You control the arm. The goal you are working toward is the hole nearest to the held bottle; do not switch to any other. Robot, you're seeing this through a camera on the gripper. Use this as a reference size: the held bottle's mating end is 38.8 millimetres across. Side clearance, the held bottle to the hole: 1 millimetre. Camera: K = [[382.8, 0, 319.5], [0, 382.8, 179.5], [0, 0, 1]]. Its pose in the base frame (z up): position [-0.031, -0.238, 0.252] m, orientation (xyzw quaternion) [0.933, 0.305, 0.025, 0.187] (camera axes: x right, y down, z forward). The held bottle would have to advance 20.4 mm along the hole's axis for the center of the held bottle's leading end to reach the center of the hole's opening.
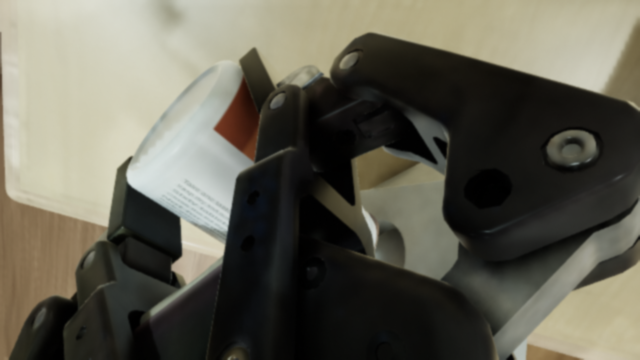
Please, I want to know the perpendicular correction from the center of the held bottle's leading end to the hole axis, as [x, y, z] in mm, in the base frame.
[-0.7, -2.9, -1.6]
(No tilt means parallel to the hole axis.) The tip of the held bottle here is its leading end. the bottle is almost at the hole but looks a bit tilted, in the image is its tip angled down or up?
its tip is angled down.
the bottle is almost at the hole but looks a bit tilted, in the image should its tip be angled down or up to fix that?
its tip should be angled up.
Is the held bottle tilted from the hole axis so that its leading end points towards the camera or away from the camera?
Away
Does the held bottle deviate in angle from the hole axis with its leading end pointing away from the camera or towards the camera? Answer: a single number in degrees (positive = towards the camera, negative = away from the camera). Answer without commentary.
-3
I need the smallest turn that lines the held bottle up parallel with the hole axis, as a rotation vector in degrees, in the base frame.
[5, 5, 12]
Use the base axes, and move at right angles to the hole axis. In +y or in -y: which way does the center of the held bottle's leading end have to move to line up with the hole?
-y
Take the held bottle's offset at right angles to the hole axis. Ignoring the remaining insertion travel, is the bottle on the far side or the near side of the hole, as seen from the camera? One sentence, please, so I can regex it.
It is on the near side.
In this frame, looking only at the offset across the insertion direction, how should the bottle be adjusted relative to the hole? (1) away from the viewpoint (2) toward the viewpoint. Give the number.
1
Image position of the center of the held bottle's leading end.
[343, 247]
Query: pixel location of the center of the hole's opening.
[370, 261]
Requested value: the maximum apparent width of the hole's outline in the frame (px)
89 px
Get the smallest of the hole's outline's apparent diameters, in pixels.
61 px
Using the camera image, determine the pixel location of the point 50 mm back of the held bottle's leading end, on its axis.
[259, 182]
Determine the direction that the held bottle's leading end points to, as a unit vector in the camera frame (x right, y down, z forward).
[0.64, 0.57, 0.51]
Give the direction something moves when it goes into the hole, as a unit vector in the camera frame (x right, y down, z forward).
[0.77, 0.37, 0.52]
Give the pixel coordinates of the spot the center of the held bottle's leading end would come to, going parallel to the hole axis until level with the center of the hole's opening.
[376, 259]
